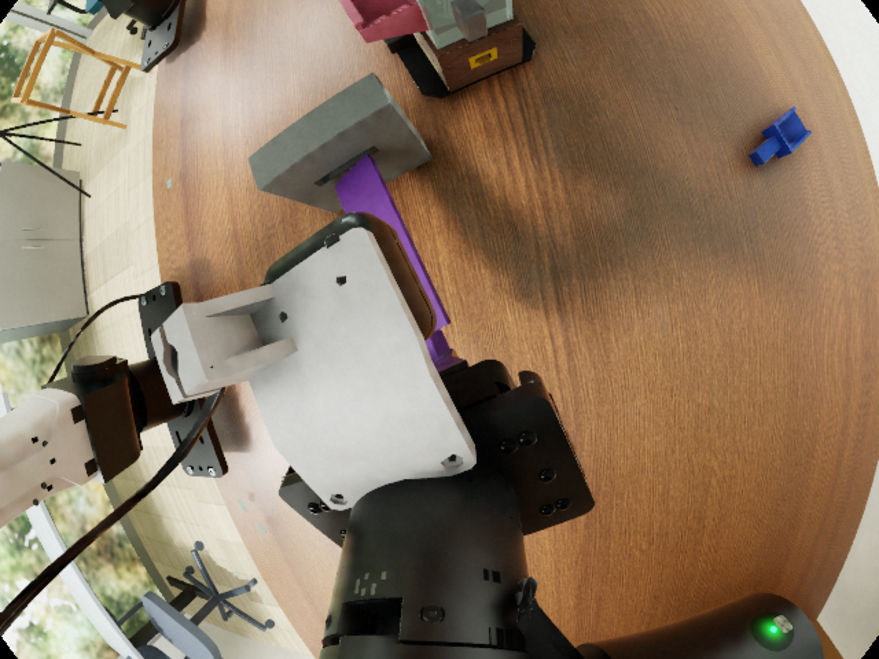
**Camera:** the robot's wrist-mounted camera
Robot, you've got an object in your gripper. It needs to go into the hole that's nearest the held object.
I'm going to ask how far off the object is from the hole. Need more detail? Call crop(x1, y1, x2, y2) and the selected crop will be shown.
crop(290, 100, 430, 240)
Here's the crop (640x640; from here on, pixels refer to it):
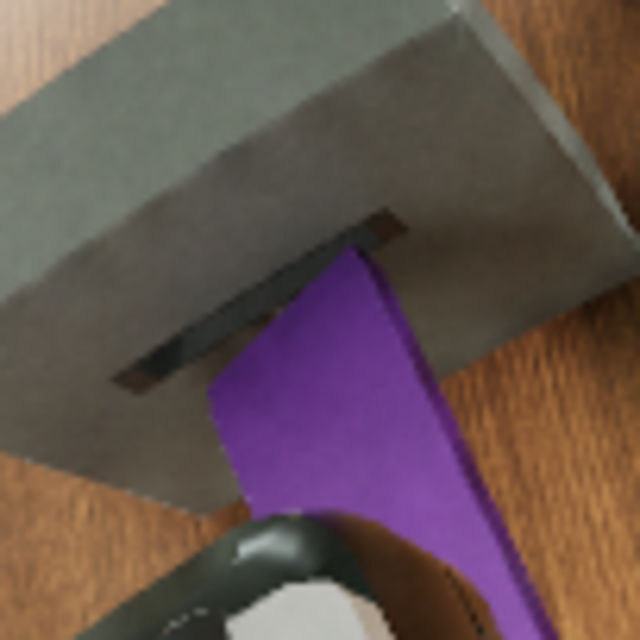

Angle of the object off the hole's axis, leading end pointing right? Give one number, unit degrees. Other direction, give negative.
0

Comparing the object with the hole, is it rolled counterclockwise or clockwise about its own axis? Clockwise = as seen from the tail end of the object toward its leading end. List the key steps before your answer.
Across its leading end, its midline runs from [211, 386] to [357, 242]
Matched to the hole, that would run from [187, 378] to [379, 254]
So it's rolled about 20° counterclockwise
So: counterclockwise

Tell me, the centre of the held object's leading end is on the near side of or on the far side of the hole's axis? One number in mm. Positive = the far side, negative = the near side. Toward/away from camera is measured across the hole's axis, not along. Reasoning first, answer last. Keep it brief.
Leading end at [281, 316], hole at [256, 303]
Gap along the axis ≈ 3.5 mm
Pushed straight in, it lands at [272, 296]
Its miss has a component of 0.3 px to the far side
Scale that way ≈ 3.12 px/mm
Offset = 0.3 / 3.12 = 0.1 mm
So: +0.1

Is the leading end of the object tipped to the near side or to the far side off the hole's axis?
far side

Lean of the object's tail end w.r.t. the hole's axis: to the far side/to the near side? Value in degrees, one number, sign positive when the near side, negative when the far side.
+7
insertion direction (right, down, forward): [-0.42, -0.91, -0.04]
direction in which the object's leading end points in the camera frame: [-0.42, -0.90, 0.08]
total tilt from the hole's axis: 7°
